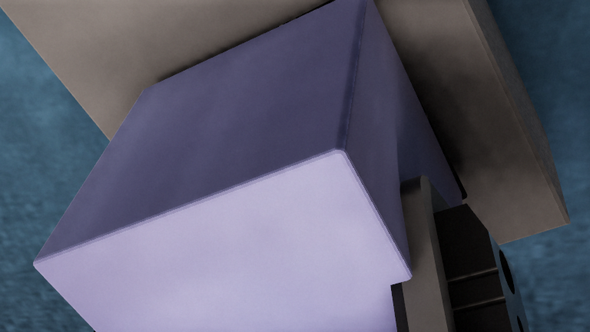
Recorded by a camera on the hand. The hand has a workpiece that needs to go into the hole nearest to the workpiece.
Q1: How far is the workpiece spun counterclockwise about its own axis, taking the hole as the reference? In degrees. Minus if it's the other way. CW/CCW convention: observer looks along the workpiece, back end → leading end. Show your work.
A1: Across its leading end, its midline runs from (208, 180) to (423, 100)
Matched to the hole, that would run from (210, 183) to (421, 96)
So it's rolled about 2° clockwise
So: -2

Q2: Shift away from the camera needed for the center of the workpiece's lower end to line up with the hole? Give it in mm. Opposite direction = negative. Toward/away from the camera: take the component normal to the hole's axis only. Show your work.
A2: Leading end at (308, 143), hole at (308, 149)
Gap along the axis ≈ 2.9 mm
Pushed straight in, it lands at (310, 135)
Its miss has a component of 13.4 px closer to the camera
Scale that way ≈ 3.86 px/mm
Offset = 13.4 / 3.86 = 3.5 mm
So: 3.5
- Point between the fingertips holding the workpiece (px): (283, 273)
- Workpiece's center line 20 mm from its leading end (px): (295, 202)
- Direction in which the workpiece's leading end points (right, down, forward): [0.14, -0.58, 0.80]
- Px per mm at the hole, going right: 4.6
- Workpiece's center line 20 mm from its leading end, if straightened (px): (294, 201)
